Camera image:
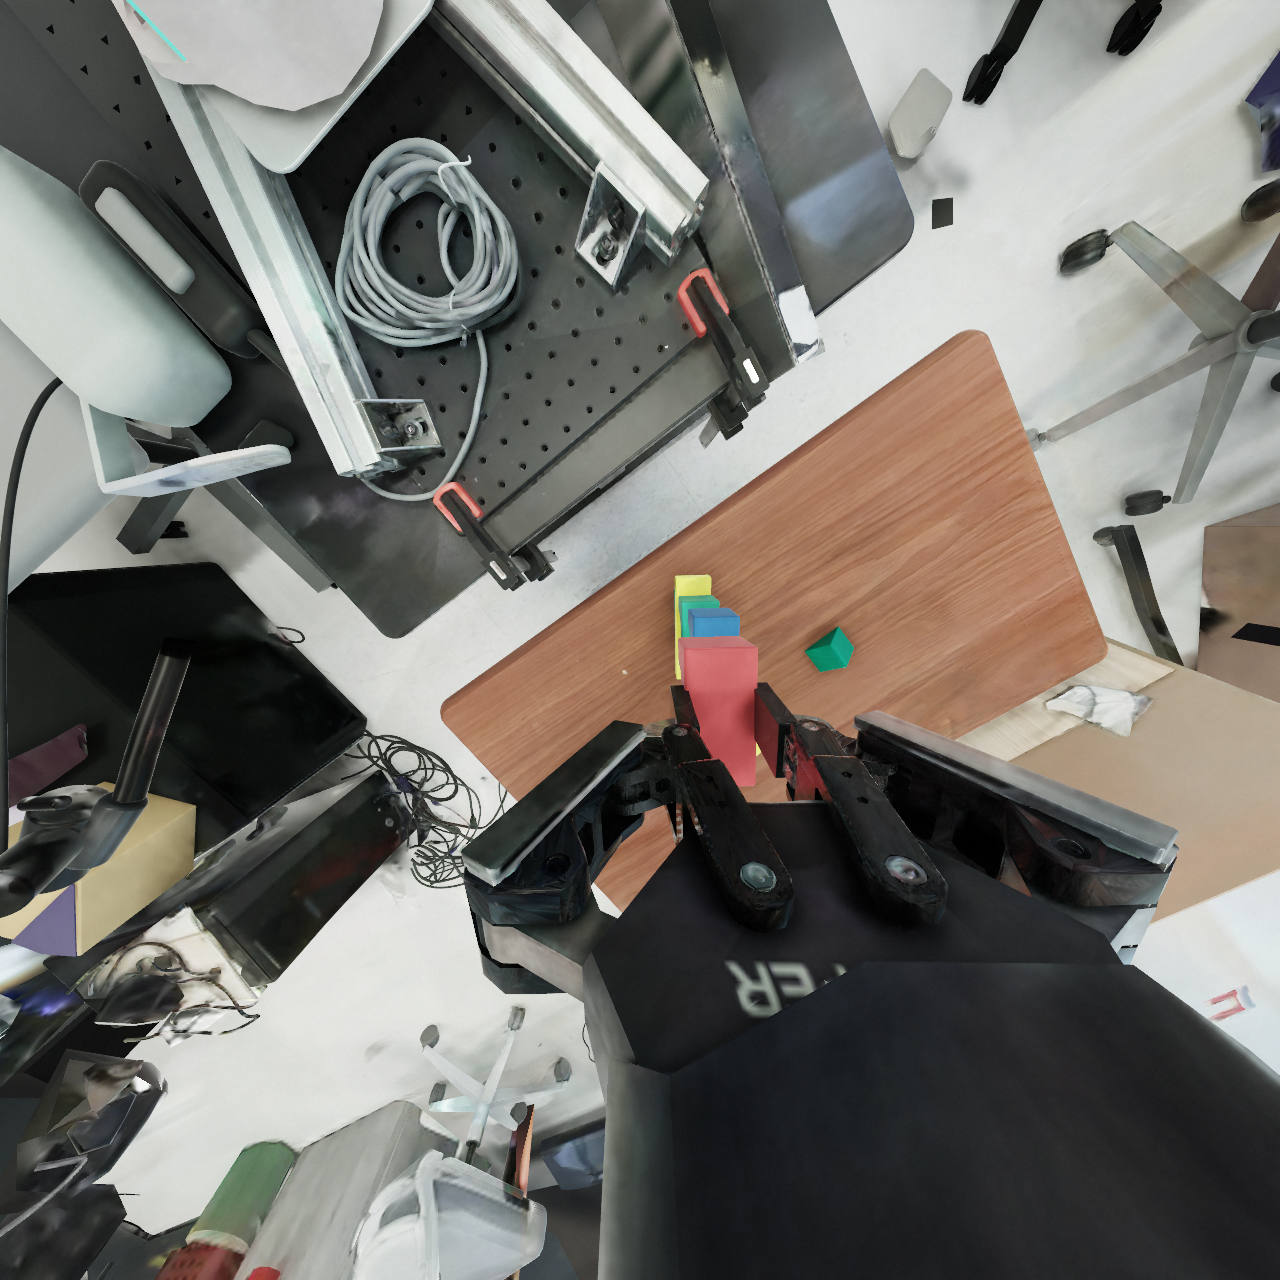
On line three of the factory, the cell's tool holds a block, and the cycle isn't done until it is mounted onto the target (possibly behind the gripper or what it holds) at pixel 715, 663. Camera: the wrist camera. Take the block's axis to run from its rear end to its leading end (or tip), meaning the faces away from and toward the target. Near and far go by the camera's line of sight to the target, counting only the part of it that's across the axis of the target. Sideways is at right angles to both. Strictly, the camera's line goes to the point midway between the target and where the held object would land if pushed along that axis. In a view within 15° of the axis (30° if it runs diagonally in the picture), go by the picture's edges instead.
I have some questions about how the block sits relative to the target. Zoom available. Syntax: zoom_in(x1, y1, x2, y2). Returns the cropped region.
zoom_in(560, 540, 820, 800)
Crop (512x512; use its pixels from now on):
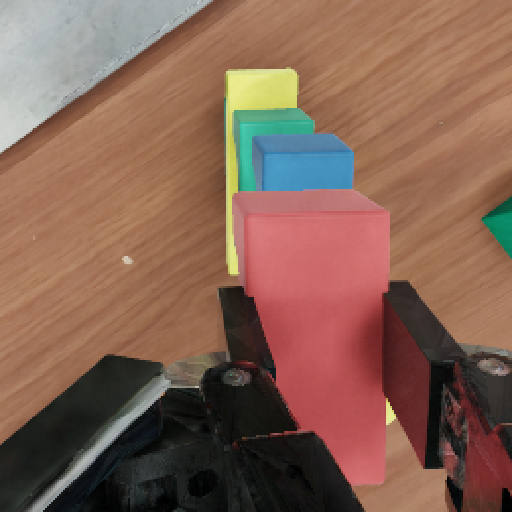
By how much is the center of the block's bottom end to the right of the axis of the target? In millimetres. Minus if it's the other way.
-11.3
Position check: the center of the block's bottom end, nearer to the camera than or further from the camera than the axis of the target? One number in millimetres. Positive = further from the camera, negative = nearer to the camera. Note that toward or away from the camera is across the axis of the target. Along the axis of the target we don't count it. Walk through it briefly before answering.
Leading end at (293, 310), target at (306, 243)
Gap along the axis ≈ 58.7 mm
Pushed straight on, it lands at (261, 233)
Its miss has a component of 28.8 px nearer to the camera
Scale that way ≈ 2.94 px/mm
Offset = 28.8 / 2.94 = 9.8 mm
Answer: -9.8
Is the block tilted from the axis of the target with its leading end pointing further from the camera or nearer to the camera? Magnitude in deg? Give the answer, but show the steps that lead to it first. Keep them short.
If it were straight, the block would be seen about 26° from end-on
It's seen about 20° from end-on
Its rear end leans 26 - 20 = 6° nearer to the camera, so its leading end points further from the camera
Answer: Further, 6°
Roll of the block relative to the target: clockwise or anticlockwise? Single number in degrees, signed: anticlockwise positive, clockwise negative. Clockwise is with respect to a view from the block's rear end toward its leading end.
0
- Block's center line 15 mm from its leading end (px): (304, 331)
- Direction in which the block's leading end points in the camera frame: [0.01, -0.16, 0.99]
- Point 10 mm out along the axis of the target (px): (313, 254)
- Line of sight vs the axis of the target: 22°
